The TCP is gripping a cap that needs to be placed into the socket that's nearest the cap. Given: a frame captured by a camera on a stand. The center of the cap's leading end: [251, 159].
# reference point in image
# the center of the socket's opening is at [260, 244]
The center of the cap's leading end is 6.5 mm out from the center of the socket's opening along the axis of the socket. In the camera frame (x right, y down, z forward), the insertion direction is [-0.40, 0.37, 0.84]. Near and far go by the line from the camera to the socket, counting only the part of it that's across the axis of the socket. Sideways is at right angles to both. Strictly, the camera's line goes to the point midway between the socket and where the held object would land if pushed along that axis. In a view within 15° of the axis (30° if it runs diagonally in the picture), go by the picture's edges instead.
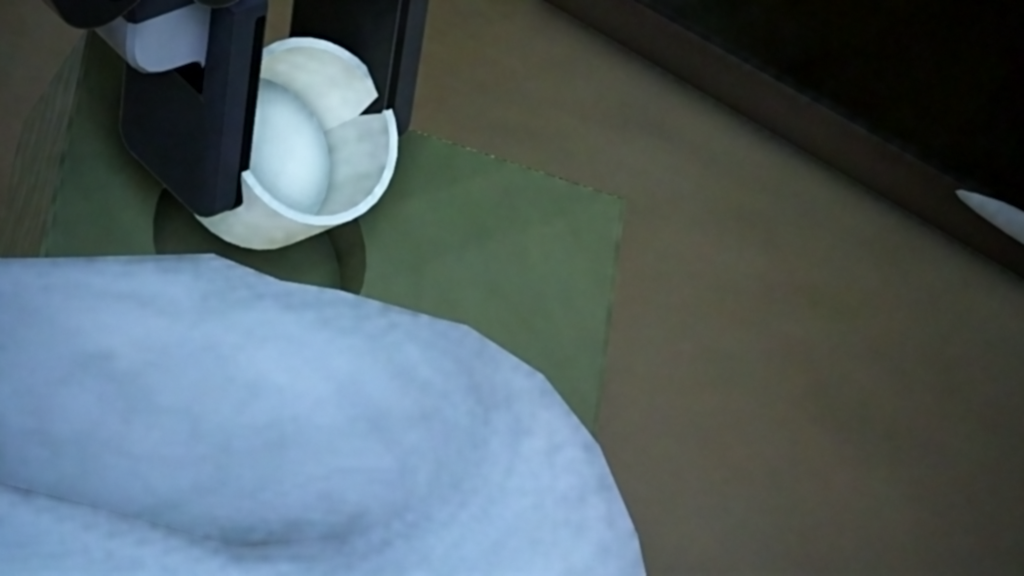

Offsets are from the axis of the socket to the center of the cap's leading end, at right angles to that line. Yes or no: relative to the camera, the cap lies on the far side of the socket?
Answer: Yes
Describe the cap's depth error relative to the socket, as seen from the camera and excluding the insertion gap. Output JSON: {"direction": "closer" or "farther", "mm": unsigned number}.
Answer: {"direction": "farther", "mm": 5.5}
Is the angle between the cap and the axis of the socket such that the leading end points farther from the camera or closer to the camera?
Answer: Farther
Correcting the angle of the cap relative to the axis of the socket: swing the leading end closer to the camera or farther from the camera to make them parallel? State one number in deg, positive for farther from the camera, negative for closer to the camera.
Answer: -3.9
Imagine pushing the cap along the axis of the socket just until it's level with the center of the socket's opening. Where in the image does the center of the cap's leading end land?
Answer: [235, 178]
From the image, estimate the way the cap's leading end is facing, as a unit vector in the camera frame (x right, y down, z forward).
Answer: [-0.52, 0.18, 0.83]
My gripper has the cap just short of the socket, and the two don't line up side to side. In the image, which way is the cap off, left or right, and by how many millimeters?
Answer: Left, 8.7 mm
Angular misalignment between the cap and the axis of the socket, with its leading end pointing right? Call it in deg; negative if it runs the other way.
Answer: -12.4
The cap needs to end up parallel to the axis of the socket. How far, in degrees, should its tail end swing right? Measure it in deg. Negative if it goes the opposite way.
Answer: -12.4
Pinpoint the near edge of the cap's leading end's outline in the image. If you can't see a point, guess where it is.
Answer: [195, 221]
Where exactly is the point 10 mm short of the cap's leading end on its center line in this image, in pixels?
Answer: [284, 144]
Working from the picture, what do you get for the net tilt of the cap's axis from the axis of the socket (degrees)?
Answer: 13.0
